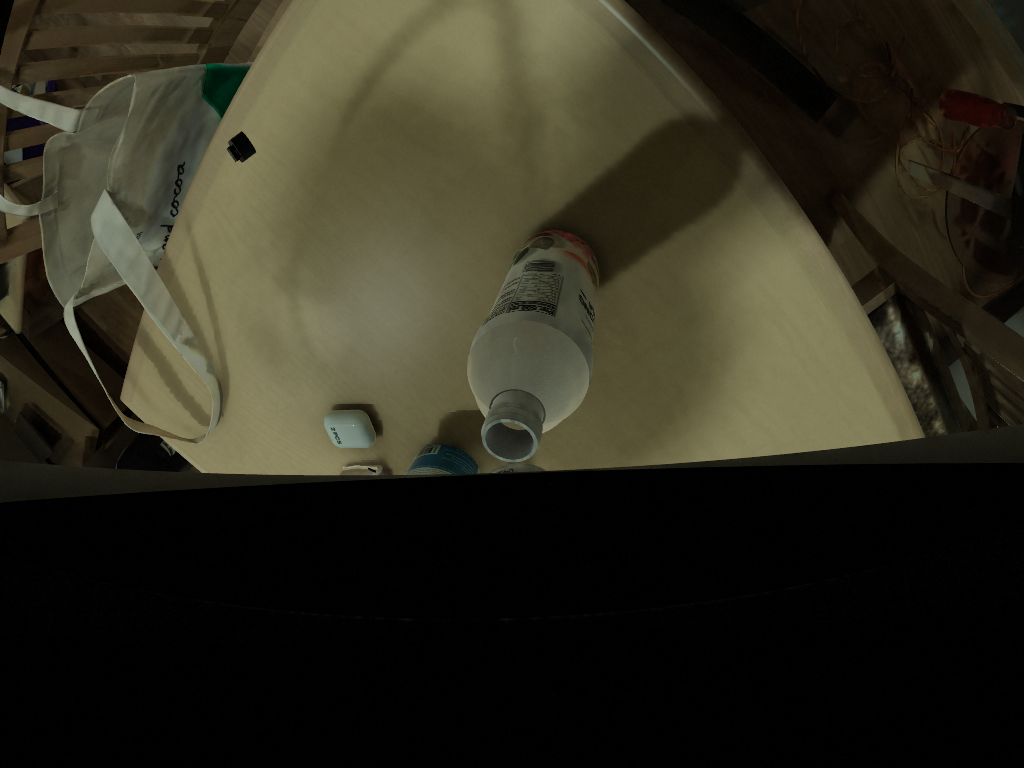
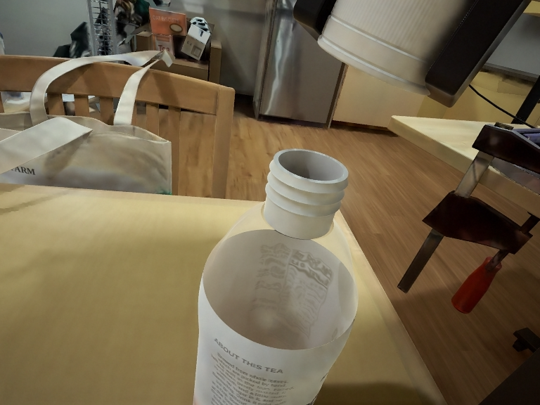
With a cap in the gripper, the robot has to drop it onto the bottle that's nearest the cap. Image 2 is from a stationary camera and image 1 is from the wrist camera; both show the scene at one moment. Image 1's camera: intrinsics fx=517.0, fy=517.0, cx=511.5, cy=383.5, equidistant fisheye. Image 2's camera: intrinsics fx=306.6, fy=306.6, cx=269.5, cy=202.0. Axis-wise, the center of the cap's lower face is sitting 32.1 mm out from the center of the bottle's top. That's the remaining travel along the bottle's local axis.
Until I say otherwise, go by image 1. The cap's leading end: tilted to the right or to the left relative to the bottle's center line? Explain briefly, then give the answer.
Leading end at (518, 493)
10 mm back along its center line: (519, 512)
If it were straight, that would be at (514, 512)
The difference has a component of 4.9 px to the right
At about 2.66 px/mm, that's 4.9 / 2.66 = 1.8 mm
Its rear end leans asin(1.8 / 10) = 10° that way, so its leading end points to the left
Answer: Left
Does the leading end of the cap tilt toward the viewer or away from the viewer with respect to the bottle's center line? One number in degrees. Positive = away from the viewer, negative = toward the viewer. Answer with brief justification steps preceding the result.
Leading end at (518, 493)
10 mm back along its center line: (519, 512)
If it were straight, that would be at (514, 512)
The difference has a component of 1.3 px toward the viewer
At about 1.71 px/mm, that's 1.3 / 1.71 = 0.8 mm
Its rear end leans asin(0.8 / 10) = 5° that way, so its leading end points away from the viewer
Answer: 5
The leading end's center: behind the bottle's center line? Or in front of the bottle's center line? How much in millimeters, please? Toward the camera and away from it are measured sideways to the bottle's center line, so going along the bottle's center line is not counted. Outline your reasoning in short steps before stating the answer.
Image 1: leading end at (518, 493), bottle at (509, 441)
Image 2: leading end at (373, 67), bottle at (310, 164)
Let g be the gap along the axis, d the offset away from image 1's camera, and s the offset to the right in image 1
s ≈ 9.1 mm
In image 1 it looks 18.8 mm out along the axis: 0.67 g + 0.74 d - 0.02 s = 18.8
In image 2 it looks 28.5 mm out along the axis: 0.92 g - 0.31 d - 0.24 s = 28.5
Solving: g = 32.2 mm, d = -3.5 mm
Answer: In front, 3.5 mm
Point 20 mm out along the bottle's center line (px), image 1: (500, 472)
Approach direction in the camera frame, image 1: [0.17, -0.56, 0.81]
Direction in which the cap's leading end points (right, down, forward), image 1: [-0.02, -0.54, 0.84]
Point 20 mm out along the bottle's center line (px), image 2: (326, 103)
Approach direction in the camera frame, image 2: [-0.16, 0.83, 0.53]
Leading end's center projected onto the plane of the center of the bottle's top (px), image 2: (338, 174)
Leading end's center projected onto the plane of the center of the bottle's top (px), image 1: (530, 440)
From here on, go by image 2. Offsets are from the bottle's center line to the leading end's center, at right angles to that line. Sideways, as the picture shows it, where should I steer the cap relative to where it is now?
Further left
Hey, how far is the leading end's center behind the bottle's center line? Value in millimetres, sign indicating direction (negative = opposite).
-2.2
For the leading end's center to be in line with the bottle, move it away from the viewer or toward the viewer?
Away
